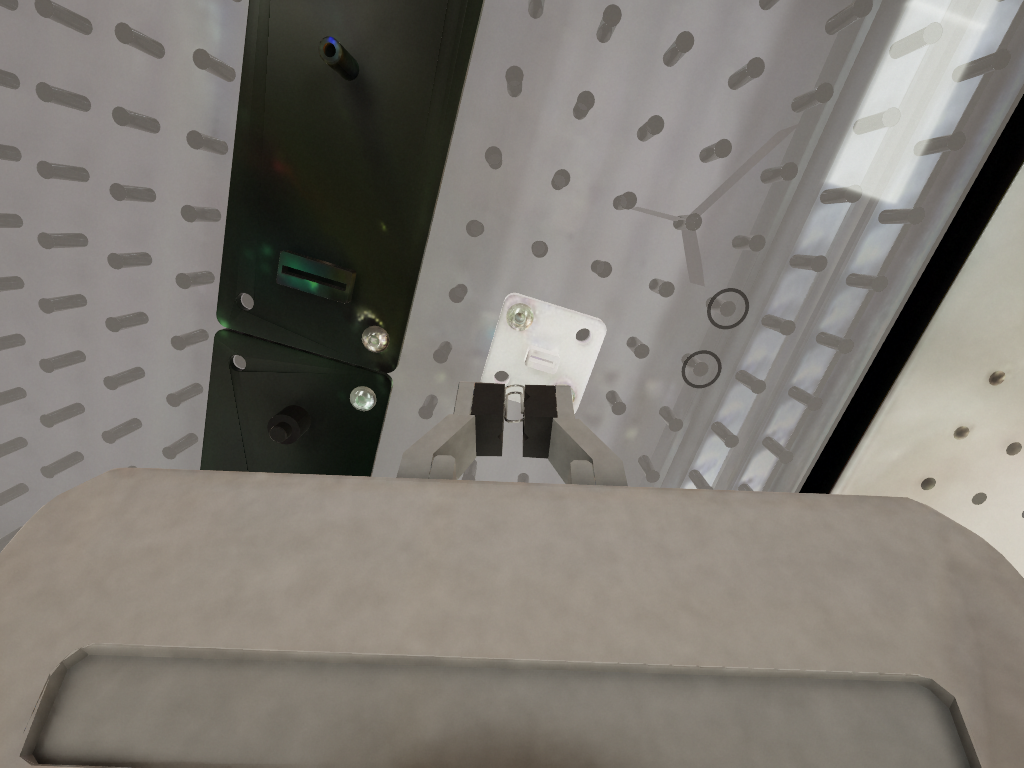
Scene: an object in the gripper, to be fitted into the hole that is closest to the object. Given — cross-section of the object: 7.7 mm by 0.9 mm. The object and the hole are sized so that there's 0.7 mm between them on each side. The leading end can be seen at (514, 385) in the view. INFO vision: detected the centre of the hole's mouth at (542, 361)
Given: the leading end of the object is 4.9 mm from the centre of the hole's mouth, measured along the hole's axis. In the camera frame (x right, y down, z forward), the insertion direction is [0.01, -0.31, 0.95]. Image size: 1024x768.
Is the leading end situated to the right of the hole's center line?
No

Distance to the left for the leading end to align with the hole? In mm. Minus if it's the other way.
-11.0

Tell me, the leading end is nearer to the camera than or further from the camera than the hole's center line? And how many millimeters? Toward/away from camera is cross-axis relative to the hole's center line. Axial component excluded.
6.6 mm further

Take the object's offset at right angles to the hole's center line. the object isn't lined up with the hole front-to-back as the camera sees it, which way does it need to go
forward, toward the camera

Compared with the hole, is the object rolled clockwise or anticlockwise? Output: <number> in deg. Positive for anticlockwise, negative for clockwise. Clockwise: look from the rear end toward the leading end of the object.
22

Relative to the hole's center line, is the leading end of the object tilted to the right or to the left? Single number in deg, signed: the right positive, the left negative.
0

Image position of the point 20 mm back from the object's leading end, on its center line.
(514, 404)

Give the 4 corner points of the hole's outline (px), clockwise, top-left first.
(530, 355), (556, 362), (554, 368), (529, 360)

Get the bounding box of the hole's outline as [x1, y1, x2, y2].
[529, 355, 556, 368]

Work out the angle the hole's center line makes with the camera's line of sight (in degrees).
16

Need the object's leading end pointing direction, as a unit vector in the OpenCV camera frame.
[0.01, -0.31, 0.95]

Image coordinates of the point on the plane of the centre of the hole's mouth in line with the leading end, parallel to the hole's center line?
(514, 381)

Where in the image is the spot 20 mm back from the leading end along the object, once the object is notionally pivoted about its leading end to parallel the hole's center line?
(514, 404)
